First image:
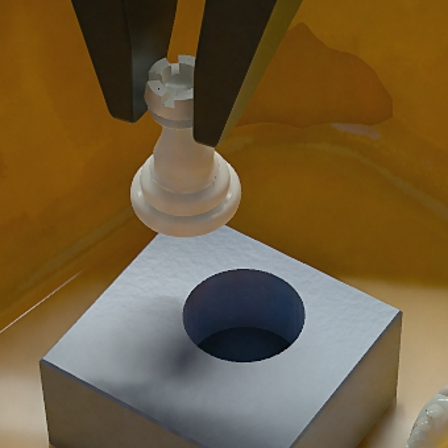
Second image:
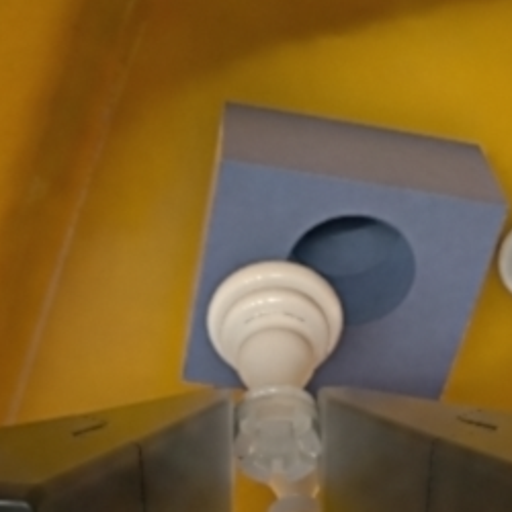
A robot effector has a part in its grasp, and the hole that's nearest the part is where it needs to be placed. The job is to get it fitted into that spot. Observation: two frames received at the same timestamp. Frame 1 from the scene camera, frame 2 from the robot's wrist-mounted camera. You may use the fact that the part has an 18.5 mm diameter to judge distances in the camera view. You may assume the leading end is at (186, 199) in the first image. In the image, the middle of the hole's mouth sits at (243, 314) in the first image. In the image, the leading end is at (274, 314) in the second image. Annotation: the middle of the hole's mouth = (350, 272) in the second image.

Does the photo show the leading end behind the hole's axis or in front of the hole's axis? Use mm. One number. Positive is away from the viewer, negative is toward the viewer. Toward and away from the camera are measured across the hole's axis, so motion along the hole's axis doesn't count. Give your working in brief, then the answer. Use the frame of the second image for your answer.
The second image: leading end at (274, 314), hole at (350, 272)
The first image: leading end at (186, 199), hole at (243, 314)
Let g be the gap along the axis, d the offset away from the second image's camera, and s the offset to the right in the second image
s ≈ -11.9 mm
In the second image it looks 4.1 mm out along the axis: 0.54 g + 0.84 d + 0.06 s = 4.1
In the first image it looks 19.4 mm out along the axis: 0.65 g - 0.73 d - 0.23 s = 19.4
Solving: g = 18.6 mm, d = -6.2 mm
Final answer: -6.2
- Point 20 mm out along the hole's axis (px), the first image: (242, 236)
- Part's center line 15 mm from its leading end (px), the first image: (182, 136)
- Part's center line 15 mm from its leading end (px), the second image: (275, 381)
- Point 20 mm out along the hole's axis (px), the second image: (362, 347)
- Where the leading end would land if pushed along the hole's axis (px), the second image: (272, 246)
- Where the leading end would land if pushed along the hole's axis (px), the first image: (189, 273)

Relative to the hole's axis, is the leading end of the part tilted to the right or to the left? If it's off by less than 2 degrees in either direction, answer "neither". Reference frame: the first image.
neither
